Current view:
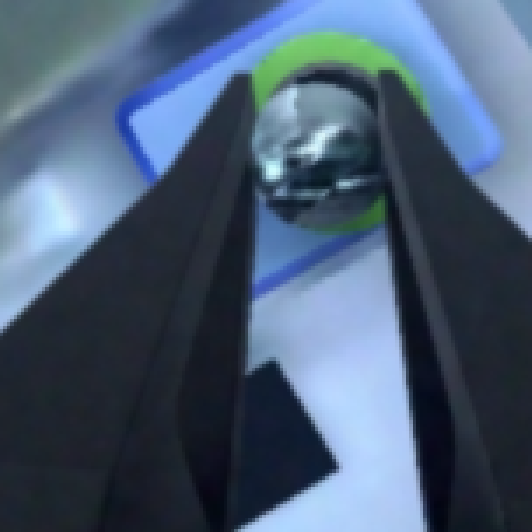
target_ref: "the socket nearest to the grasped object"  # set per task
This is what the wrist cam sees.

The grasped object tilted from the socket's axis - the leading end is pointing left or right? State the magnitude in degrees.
1 degree right
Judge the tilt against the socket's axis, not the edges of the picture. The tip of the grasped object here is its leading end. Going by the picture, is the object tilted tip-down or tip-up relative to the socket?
tip-up
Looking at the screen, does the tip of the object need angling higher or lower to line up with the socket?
Lower
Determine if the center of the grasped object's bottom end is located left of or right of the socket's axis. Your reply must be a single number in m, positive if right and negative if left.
-0.0030
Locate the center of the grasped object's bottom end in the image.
[317, 139]
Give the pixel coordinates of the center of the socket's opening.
[332, 132]
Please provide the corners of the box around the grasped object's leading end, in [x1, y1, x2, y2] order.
[252, 80, 383, 196]
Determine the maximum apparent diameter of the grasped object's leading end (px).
131
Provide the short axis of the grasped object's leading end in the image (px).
115
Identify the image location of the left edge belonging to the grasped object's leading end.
[252, 137]
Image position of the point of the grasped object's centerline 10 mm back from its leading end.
[317, 171]
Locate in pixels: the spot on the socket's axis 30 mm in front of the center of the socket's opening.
[338, 166]
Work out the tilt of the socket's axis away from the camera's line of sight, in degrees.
10
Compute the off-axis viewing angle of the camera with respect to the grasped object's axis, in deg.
30
